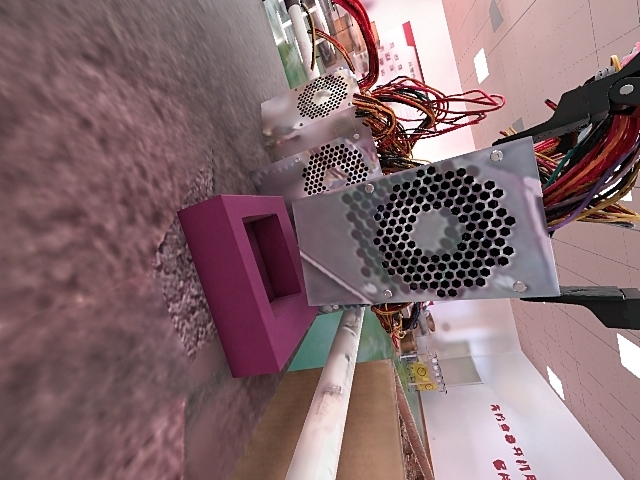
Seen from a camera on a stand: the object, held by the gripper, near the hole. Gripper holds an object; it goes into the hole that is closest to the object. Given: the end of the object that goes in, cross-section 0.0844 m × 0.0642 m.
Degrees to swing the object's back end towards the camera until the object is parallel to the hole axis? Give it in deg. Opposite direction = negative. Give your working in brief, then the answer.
If it were straight, the object would be seen about 72° from end-on
It's seen about 62° from end-on
Its back end leans 72 - 62 = 10° closer to the camera, so its leading end points farther from the camera
Answer: -10
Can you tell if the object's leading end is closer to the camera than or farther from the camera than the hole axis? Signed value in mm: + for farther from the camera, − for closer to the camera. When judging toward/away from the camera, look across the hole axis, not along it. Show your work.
Leading end at x=318, y=249, hole at x=276, y=260
Gap along the axis ≈ 37.8 mm
Pushed straight in, it lands at x=281, y=259
Its miss has a component of 5.3 px farther from the camera
Scale that way ≈ 0.5 px/mm
Offset = 5.3 / 0.5 = 10.6 mm
Answer: 10.6
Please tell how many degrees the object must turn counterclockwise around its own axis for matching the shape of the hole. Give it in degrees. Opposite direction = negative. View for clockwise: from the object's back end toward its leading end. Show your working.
Across its leading end, its midline runs from x=311, y=203 to x=326, y=295
Matched to the hole, that would run from x=308, y=203 to x=329, y=293
So it's rolled about 7° clockwise
Answer: 7
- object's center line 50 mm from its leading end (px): x=373, y=240
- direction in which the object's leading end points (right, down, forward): [-0.87, 0.15, 0.47]
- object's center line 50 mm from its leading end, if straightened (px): x=374, y=234
